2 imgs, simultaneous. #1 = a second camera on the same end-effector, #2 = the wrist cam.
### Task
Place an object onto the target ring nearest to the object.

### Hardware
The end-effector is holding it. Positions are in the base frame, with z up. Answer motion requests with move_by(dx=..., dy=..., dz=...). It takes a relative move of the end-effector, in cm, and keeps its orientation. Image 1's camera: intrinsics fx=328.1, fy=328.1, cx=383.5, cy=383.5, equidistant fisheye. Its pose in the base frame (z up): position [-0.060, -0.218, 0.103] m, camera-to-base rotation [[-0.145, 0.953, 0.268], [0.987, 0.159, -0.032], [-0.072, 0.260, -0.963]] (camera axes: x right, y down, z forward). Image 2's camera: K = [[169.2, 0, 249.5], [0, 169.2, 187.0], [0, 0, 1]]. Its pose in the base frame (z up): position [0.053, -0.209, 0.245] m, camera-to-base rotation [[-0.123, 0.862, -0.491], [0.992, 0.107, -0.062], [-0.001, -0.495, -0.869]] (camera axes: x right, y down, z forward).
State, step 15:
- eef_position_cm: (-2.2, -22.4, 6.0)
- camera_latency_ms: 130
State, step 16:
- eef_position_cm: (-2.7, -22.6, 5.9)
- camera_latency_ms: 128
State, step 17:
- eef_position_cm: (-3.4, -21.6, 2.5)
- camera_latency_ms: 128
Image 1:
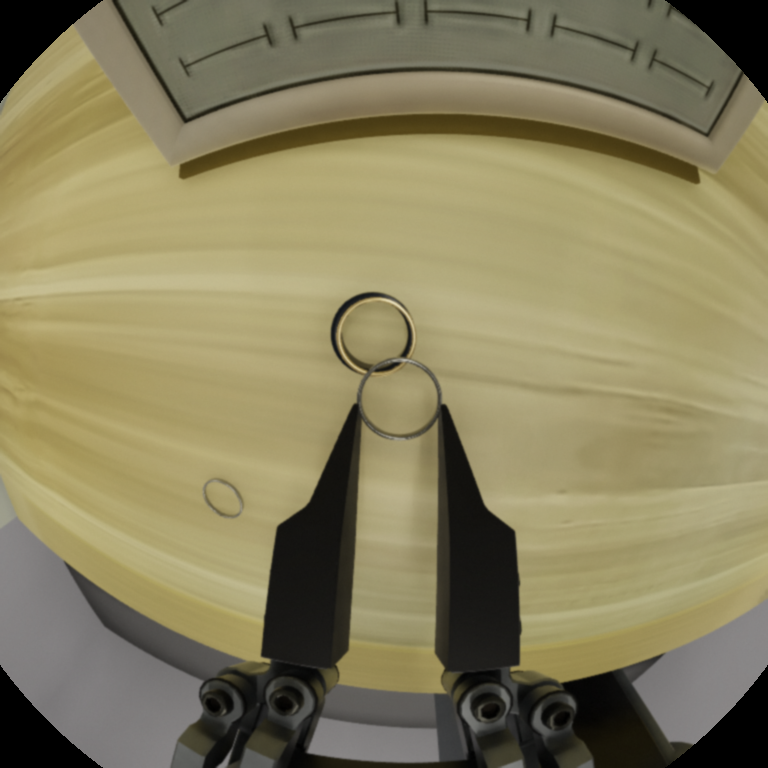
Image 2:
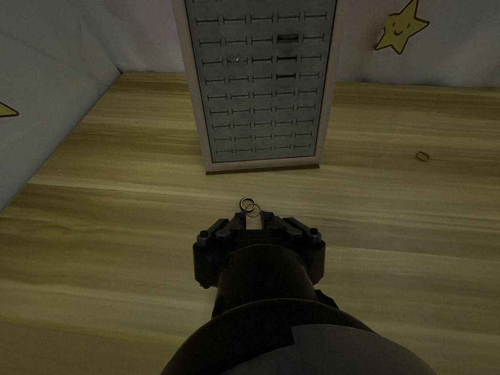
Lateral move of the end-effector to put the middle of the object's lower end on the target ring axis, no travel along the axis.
move_by(dx=-1.3, dy=-0.9, dz=0.0)
